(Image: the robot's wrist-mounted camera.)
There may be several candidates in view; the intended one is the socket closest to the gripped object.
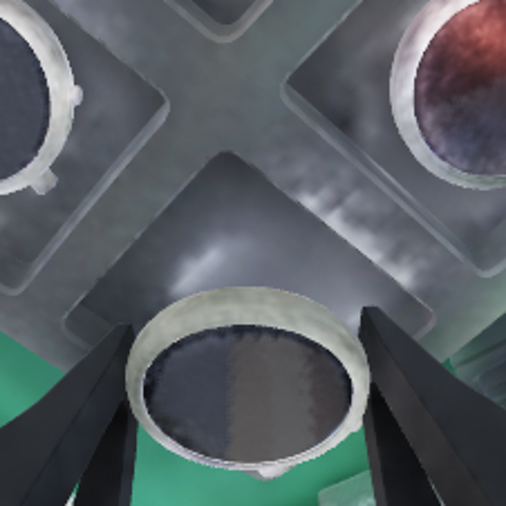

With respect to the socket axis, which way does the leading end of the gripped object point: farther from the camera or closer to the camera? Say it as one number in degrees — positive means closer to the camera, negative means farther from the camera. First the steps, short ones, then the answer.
If it were straight, the gripped object would be seen about 45° from end-on
It's seen about 45° from end-on
Its rear end leans 45 - 45 = 0°
Answer: 0
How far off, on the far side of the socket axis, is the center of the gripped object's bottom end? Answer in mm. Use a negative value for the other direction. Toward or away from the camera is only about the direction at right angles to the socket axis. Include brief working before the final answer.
Leading end at (247, 373), socket at (246, 329)
Gap along the axis ≈ 19.4 mm
Pushed straight in, it lands at (248, 311)
Its miss has a component of 17.7 px closer to the camera
Scale that way ≈ 3.46 px/mm
Offset = 17.7 / 3.46 = 5.1 mm
Answer: -5.1
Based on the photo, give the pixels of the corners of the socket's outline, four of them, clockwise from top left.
(224, 142), (442, 319), (263, 451), (54, 327)
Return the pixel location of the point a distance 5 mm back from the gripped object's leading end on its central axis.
(247, 392)
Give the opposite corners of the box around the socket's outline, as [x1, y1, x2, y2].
[54, 142, 442, 451]
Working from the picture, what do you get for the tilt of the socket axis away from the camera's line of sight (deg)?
40 degrees
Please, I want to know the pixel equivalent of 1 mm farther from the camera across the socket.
3.4
